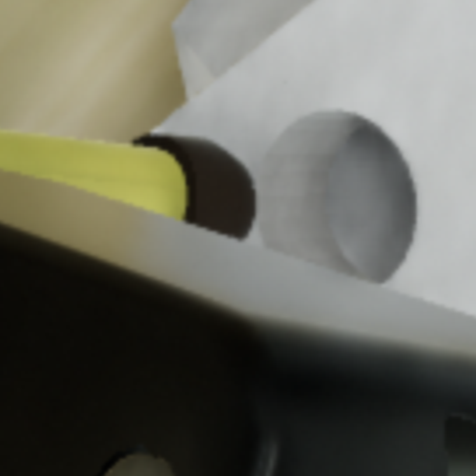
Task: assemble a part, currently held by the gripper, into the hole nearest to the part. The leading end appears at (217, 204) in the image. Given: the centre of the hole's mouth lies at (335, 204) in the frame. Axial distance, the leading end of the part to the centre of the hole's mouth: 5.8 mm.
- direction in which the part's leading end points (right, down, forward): [0.60, 0.10, 0.79]
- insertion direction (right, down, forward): [0.49, -0.03, 0.87]
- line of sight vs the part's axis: 42 degrees
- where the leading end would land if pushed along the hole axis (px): (250, 202)
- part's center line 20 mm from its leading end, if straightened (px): (90, 209)
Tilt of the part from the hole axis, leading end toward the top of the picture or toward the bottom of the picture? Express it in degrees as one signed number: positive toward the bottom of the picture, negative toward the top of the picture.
+8
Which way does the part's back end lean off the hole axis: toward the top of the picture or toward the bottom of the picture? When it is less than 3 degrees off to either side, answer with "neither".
up
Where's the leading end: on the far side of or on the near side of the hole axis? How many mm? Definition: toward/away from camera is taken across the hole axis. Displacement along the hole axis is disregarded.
far side, 10 mm
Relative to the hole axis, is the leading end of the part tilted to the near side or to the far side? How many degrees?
near side, 8 degrees
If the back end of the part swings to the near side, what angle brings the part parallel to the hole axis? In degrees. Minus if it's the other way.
+8
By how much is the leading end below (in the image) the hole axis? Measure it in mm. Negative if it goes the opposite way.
-1
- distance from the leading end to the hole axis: 10 mm
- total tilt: 11 degrees
